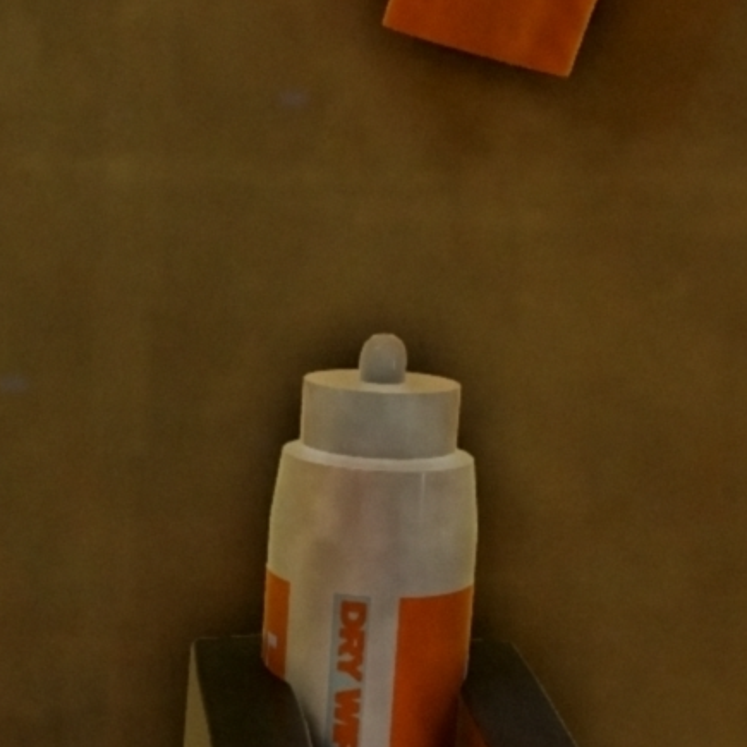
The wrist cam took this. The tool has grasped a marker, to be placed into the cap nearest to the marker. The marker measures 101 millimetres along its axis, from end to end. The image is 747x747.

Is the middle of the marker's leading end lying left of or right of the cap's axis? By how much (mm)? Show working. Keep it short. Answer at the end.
Leading end at (385, 333), cap at (475, 49)
Gap along the axis ≈ 23.1 mm
Pushed straight in, it lands at (475, 52)
Its miss has a component of 1.1 px right
Scale that way ≈ 12.77 px/mm
Offset = 1.1 / 12.77 = 0.1 mm
So: right, 0.1 mm

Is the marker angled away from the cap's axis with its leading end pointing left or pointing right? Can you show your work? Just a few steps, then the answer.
Leading end at (385, 333)
30 mm back along its center line: (361, 684)
If it were straight, that would be at (279, 661)
The difference has a component of 84.3 px right
At about 11.82 px/mm, that's 84.3 / 11.82 = 7.1 mm
Its rear end leans asin(7.1 / 30) = 14° that way, so its leading end points left
So: left

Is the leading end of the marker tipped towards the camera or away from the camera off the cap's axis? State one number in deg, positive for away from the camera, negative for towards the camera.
3
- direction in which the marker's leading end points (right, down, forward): [0.03, -0.98, -0.22]
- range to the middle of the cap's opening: 16.1 cm
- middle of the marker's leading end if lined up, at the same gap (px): (388, 321)
